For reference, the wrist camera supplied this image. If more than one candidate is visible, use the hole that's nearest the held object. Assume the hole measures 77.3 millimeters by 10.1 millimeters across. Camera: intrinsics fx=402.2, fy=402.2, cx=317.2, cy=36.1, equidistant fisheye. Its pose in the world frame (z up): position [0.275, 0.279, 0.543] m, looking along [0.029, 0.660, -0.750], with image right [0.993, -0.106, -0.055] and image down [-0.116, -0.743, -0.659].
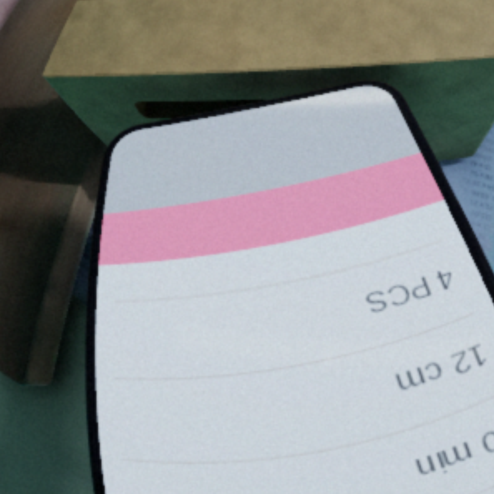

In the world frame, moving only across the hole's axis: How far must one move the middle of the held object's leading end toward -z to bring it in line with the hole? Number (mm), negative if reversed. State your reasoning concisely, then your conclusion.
Move to the right ≈ 1.5 mm, along [0.97, -0.08, -0.22]
Move away from the viewer ≈ 14.1 mm, along [-0.22, 0.02, -0.97]
z: 1.5 × -0.22 + 14.1 × -0.97 = -14.0 mm
So: 14.0
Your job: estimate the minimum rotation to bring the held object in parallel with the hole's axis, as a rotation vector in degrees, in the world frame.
[12, -1, -12]
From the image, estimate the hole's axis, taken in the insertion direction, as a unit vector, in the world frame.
[0.08, 1.00, 0.00]
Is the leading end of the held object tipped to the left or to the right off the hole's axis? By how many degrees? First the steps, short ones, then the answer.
Leading end at (249, 111)
50 mm back along its center line: (281, 306)
If it were straight, that would be at (239, 316)
The difference has a component of 39.3 px to the right
At about 5.25 px/mm, that's 39.3 / 5.25 = 7.5 mm
Its back end leans asin(7.5 / 50) = 9° that way, so its leading end points to the left
So: 9° left
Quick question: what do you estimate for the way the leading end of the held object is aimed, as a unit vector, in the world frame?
[-0.12, 0.97, -0.20]
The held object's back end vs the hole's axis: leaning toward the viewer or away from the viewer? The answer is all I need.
Toward
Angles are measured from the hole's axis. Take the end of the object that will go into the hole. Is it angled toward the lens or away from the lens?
Away from the lens
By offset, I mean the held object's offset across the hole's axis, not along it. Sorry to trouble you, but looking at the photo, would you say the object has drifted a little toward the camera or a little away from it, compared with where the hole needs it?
toward
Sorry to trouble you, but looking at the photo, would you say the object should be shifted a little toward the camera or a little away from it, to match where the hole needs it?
away
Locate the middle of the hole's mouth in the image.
(255, 108)
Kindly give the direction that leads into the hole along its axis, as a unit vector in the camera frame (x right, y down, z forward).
[-0.03, -0.75, 0.66]
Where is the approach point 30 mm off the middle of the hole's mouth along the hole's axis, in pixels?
(249, 206)
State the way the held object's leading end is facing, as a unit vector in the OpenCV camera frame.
[-0.21, -0.58, 0.79]
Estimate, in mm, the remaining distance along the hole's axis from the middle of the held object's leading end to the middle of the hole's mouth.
9.5 mm
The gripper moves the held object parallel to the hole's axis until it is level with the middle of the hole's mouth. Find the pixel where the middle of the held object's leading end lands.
(252, 81)
